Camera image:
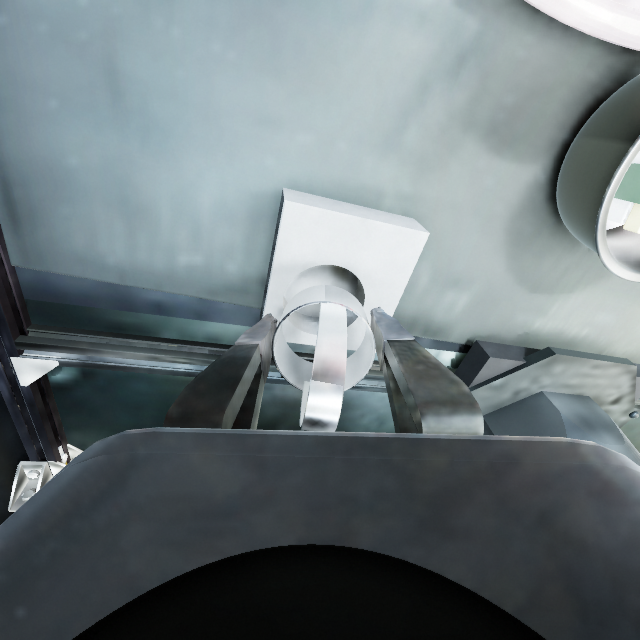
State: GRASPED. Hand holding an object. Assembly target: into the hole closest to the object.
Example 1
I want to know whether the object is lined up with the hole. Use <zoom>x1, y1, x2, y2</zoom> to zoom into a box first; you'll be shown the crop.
<zoom>170, 210, 480, 520</zoom>
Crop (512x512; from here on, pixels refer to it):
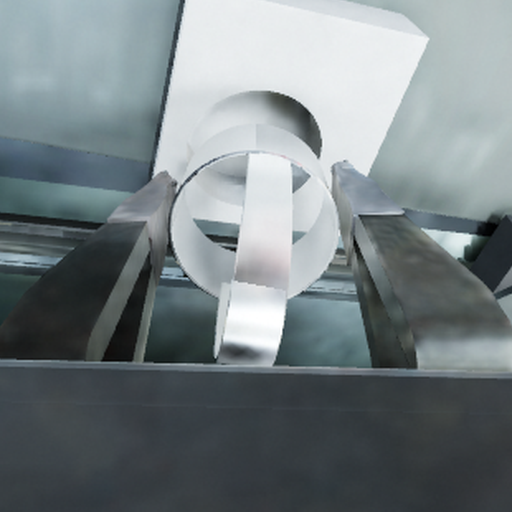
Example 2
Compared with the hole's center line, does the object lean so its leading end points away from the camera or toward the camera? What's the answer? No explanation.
Away
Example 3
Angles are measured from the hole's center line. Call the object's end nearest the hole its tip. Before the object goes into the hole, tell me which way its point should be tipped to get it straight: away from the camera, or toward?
Toward
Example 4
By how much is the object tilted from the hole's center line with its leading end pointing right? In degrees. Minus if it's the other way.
+4.8
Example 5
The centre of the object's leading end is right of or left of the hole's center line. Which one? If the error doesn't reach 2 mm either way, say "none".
Left
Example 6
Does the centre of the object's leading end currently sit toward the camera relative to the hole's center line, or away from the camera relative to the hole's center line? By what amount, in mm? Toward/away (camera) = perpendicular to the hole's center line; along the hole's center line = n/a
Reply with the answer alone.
Toward, 1.3 mm
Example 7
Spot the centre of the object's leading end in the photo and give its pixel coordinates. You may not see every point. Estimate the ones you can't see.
x=254, y=193
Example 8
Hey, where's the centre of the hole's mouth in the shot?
x=255, y=152
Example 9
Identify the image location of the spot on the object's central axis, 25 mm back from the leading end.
x=253, y=223
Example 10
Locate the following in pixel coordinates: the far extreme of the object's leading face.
x=267, y=255
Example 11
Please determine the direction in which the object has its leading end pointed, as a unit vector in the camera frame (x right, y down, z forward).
[0.02, -0.35, 0.94]
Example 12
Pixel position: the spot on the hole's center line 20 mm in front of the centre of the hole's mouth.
x=262, y=182
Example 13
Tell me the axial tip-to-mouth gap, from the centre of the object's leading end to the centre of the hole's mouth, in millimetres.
27.2 mm
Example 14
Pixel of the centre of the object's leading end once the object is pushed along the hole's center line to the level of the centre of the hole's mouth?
x=245, y=152
